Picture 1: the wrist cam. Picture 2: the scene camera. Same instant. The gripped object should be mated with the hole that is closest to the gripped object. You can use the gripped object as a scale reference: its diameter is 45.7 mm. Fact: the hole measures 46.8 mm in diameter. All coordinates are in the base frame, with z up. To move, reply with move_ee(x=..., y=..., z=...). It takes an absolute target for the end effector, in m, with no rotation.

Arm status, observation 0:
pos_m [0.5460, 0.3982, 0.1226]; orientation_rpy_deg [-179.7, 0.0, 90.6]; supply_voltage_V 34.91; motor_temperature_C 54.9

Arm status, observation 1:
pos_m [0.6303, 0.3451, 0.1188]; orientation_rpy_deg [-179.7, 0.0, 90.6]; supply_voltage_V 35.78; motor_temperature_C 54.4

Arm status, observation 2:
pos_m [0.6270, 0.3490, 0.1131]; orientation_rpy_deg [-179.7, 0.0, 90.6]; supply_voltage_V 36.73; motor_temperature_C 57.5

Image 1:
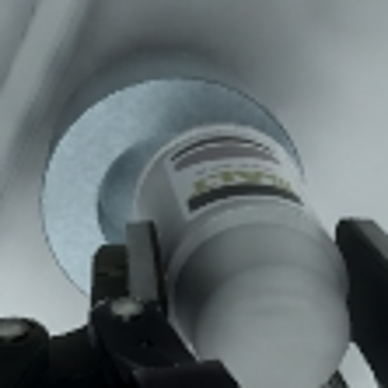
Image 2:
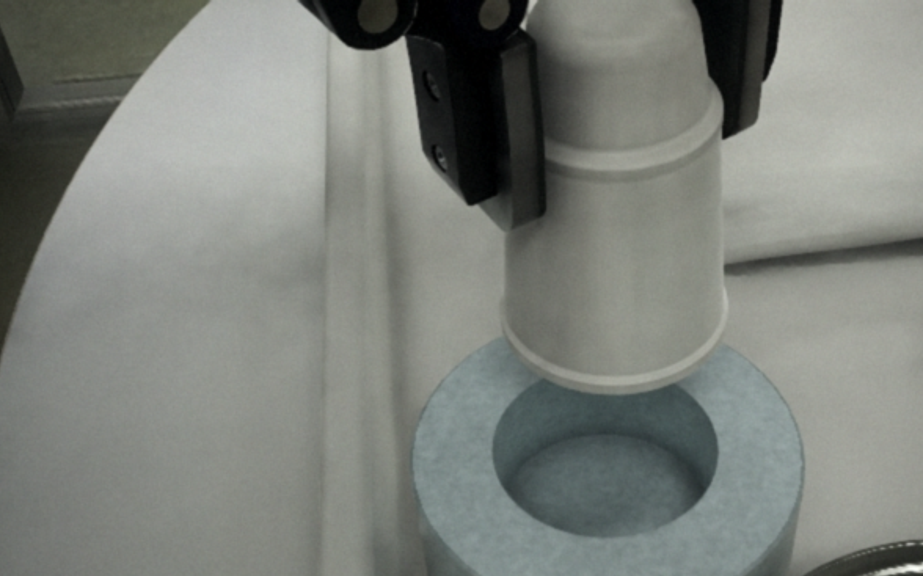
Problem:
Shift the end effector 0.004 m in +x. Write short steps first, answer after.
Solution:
Now at [0.6270, 0.3490, 0.1131]
Move by [0.0040, 0.0000, 0.0000]
x: 0.6270 + 0.0040 = 0.6310
y: 0.3490 + 0.0000 = 0.3490
z: 0.1131 + 0.0000 = 0.1131
So: move_ee(x=0.6310, y=0.3490, z=0.1131)
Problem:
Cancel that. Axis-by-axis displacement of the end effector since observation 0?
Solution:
[0.0810, -0.0492, -0.0095]
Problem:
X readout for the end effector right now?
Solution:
0.6270 m
